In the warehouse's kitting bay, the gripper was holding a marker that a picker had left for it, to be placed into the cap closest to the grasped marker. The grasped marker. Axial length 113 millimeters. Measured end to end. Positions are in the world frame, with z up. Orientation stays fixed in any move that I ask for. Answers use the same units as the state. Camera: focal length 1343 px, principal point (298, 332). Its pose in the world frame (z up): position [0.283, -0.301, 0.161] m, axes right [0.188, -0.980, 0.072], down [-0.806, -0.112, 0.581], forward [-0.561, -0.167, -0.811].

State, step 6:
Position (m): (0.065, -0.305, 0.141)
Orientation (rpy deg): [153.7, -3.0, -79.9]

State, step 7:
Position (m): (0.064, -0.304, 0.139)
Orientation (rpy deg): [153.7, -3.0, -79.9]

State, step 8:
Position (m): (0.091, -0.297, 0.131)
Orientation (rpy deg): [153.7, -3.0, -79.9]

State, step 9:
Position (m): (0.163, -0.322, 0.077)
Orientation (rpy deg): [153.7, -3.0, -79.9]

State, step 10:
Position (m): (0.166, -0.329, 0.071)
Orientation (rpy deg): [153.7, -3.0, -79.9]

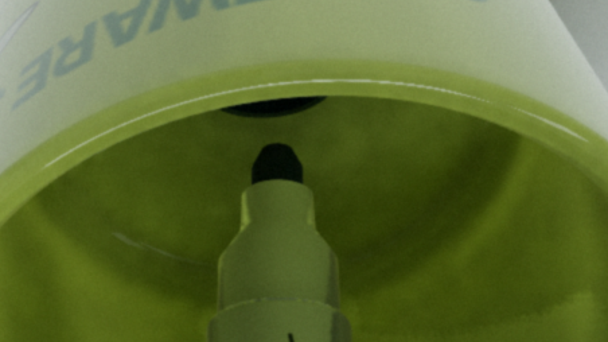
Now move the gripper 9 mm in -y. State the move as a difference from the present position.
(0.000, -0.009, 0.000)
